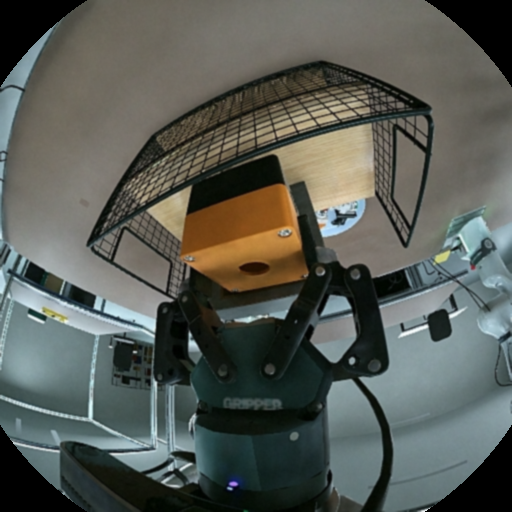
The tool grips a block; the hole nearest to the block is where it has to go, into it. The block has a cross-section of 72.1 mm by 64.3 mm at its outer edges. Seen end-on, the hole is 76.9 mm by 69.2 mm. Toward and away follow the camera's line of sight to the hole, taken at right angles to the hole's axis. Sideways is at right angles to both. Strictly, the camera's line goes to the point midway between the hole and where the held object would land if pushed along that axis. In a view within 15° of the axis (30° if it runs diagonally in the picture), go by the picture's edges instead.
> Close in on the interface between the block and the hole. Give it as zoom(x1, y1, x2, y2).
zoom(190, 130, 390, 330)
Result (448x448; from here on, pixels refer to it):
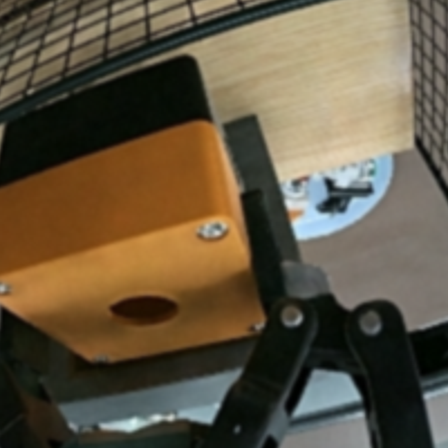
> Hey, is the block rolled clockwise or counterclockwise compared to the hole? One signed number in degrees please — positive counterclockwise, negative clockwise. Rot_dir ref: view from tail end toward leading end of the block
-1
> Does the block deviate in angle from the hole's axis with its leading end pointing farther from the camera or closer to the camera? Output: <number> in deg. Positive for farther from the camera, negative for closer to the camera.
5
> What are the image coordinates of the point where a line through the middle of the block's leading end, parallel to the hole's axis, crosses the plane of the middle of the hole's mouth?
x=178, y=281
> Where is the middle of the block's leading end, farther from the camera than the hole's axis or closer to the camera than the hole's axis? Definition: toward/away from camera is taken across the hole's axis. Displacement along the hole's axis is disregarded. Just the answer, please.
closer
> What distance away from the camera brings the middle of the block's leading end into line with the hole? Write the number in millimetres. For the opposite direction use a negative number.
7.8
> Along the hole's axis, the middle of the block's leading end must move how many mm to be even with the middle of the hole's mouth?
5.3 mm
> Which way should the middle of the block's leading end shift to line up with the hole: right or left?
left
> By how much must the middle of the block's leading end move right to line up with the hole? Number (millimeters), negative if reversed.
-7.7
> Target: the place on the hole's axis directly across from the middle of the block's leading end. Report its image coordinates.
x=150, y=274
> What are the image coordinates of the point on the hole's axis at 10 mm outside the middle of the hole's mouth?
x=145, y=268
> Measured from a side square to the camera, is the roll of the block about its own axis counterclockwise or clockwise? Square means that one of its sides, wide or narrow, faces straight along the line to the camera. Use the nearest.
clockwise
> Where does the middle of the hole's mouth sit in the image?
x=154, y=280
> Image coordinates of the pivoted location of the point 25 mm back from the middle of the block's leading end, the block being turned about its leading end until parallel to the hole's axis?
x=150, y=240
